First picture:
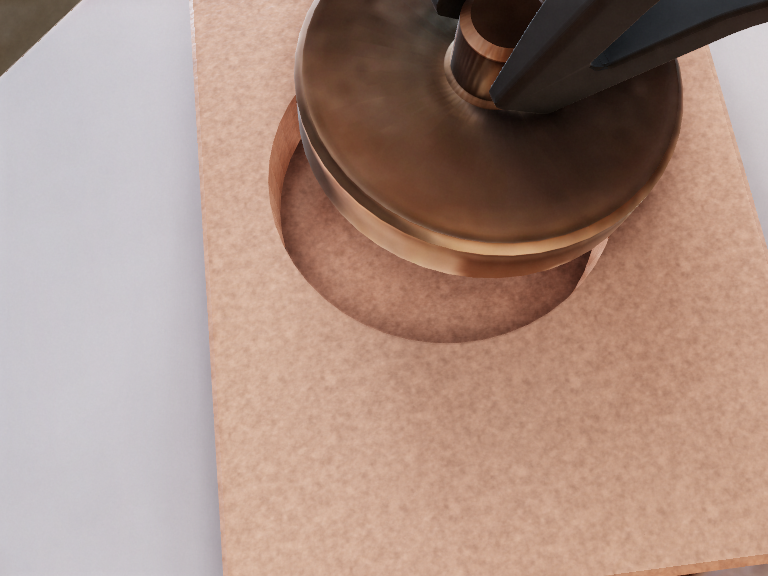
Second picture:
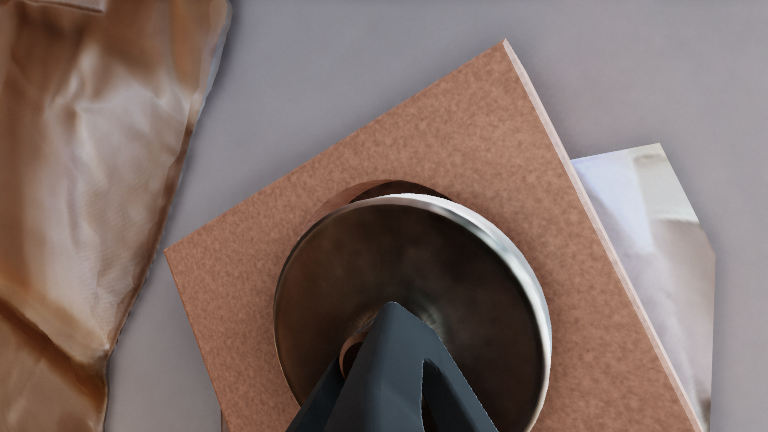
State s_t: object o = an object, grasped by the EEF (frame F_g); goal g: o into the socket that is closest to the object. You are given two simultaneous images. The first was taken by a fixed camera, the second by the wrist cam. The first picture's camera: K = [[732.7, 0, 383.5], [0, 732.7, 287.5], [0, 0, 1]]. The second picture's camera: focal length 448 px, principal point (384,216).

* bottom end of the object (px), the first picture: (478,110)
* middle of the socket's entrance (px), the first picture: (442,172)
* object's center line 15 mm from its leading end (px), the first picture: (493,63)
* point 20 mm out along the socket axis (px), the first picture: (450,122)
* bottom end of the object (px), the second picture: (411,324)
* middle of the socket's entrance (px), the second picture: (387,300)
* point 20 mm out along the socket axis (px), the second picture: (353,320)
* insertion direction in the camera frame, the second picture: [0.42, -0.06, 0.90]
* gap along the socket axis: 7.9 mm
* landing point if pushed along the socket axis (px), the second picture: (421,316)
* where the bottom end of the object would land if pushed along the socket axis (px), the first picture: (473,131)
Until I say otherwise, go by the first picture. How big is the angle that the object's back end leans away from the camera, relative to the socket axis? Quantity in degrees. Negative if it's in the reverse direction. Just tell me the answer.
3
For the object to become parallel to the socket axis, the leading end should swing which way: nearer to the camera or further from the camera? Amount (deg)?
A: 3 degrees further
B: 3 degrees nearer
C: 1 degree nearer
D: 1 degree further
A
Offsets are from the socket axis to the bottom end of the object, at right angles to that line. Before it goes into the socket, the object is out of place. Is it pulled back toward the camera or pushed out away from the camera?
Pushed out
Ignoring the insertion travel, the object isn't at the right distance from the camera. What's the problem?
It's too far from the camera.
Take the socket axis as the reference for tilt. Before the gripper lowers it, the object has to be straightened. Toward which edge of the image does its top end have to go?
Left
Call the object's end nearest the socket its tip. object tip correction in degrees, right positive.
3
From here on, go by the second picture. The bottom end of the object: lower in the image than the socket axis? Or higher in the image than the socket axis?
lower
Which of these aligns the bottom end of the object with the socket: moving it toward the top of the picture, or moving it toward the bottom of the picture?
up
